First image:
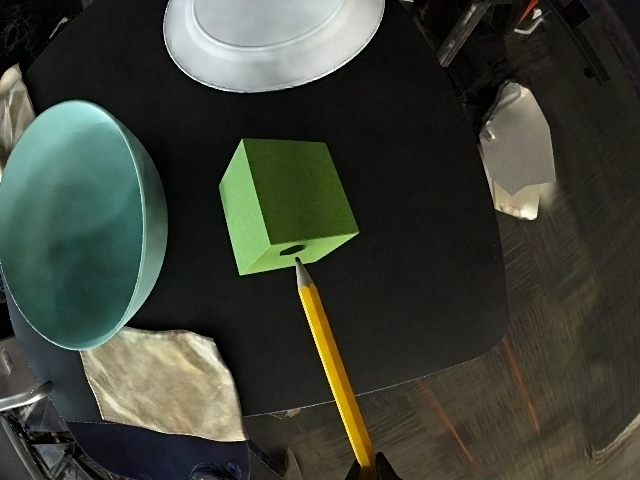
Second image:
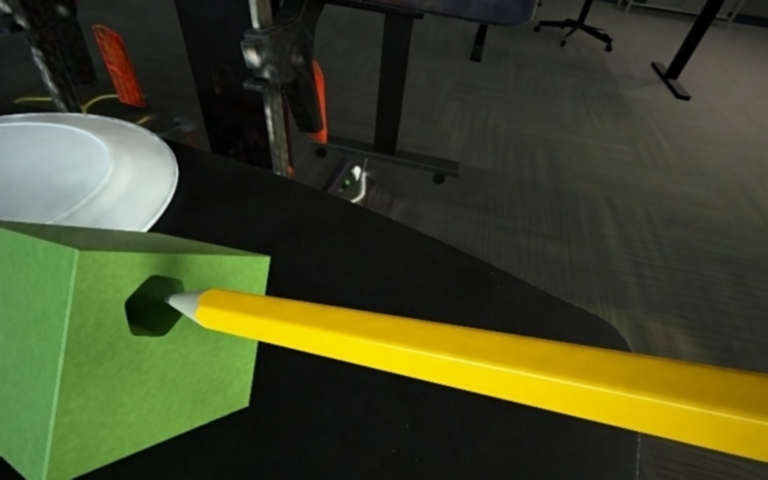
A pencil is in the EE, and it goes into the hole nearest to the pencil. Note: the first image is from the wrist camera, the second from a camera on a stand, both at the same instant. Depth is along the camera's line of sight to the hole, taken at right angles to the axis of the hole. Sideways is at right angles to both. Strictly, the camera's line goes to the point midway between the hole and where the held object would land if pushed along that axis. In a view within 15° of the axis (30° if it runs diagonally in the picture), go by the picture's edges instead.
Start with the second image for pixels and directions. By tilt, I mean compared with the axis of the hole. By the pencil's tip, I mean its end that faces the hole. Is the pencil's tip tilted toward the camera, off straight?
No.
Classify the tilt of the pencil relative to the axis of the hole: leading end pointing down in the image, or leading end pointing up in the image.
down
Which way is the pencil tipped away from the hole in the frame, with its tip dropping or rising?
dropping
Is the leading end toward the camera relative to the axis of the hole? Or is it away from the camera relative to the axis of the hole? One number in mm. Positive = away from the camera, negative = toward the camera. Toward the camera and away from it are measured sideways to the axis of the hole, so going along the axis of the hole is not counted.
-1.7
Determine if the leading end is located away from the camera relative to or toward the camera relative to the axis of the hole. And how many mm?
toward, 1.7 mm
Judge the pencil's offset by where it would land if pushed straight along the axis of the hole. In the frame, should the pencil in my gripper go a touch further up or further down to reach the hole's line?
down
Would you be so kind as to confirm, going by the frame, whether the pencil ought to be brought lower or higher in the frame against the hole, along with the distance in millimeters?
Lower, 2.0 mm
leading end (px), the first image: [296, 257]
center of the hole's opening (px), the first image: [293, 250]
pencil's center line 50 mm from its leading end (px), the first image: [334, 368]
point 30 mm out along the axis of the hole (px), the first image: [313, 315]
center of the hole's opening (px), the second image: [158, 306]
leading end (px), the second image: [167, 298]
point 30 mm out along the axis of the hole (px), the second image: [263, 342]
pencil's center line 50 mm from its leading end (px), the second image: [382, 340]
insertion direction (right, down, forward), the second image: [-0.88, -0.13, 0.46]
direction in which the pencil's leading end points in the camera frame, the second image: [-0.87, -0.04, 0.49]
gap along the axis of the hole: 4.0 mm
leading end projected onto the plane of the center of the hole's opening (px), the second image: [155, 294]
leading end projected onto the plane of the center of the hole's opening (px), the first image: [293, 248]
